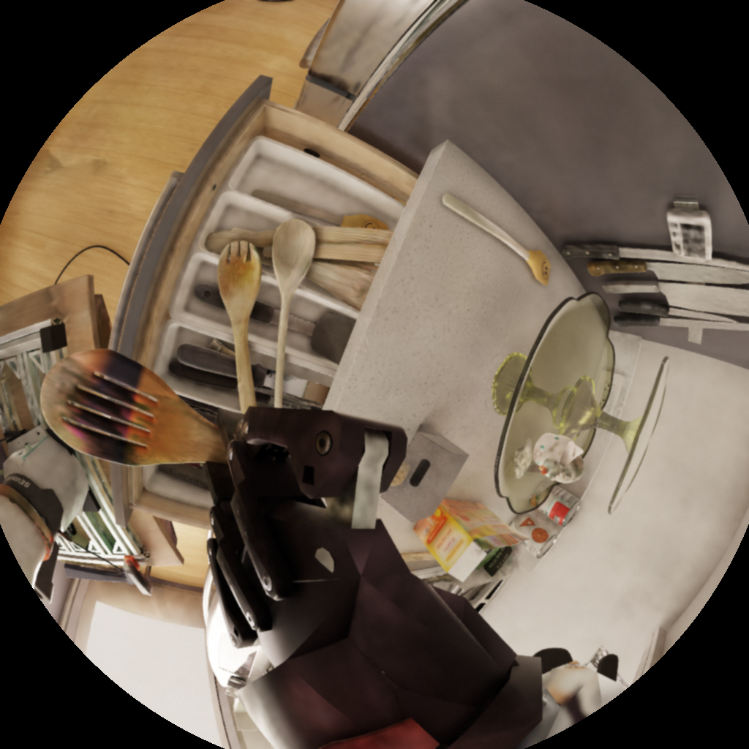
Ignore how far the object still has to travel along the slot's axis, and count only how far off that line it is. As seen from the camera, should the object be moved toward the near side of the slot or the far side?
near
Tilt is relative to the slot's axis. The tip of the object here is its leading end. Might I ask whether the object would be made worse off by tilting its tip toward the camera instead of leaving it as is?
Yes
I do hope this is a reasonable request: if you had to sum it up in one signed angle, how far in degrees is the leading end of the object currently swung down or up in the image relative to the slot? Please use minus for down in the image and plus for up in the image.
-4°
